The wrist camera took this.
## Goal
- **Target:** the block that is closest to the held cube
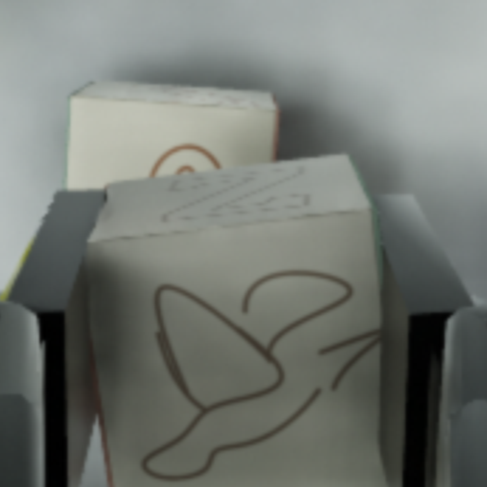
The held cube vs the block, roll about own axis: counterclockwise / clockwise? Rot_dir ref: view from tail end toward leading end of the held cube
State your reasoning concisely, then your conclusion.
Across its leading end, its midline runs from (122, 296) to (364, 268)
Matched to the block, that would run from (121, 273) to (365, 291)
So it's rolled about 11° counterclockwise
So: counterclockwise
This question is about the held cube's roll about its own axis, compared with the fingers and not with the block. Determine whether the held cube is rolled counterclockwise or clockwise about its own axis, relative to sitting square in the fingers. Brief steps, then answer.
Across its leading end, its midline runs from (122, 296) to (364, 268)
Square in the fingers, that would run from (121, 280) to (365, 284)
So it's rolled about 8° counterclockwise
So: counterclockwise
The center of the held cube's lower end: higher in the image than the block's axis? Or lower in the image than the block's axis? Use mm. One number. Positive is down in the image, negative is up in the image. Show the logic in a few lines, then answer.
Leading end at (242, 282), block at (167, 204)
Gap along the axis ≈ 22.9 mm
Pushed straight on, it lands at (242, 244)
Its miss has a component of 39.2 px down in the image
Scale that way ≈ 6.84 px/mm
Offset = 39.2 / 6.84 = 5.7 mm
So: +5.7
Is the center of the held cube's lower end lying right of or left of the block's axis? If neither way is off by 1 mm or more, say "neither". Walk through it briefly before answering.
Leading end at (242, 282), block at (167, 204)
Gap along the axis ≈ 22.9 mm
Pushed straight on, it lands at (242, 244)
Its miss has a component of 75.4 px right
Scale that way ≈ 6.94 px/mm
Offset = 75.4 / 6.94 = 10.9 mm
So: right
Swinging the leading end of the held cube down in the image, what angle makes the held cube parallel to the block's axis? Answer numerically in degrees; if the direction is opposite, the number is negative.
+3
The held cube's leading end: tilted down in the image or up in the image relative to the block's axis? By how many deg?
3° up
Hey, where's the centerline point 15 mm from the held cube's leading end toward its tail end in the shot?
(242, 321)
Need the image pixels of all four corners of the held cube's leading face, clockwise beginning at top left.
(106, 181), (351, 152), (377, 381), (138, 407)
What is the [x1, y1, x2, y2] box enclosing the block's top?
[55, 93, 281, 313]
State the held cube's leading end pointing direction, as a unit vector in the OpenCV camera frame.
[0.04, -0.14, 0.99]
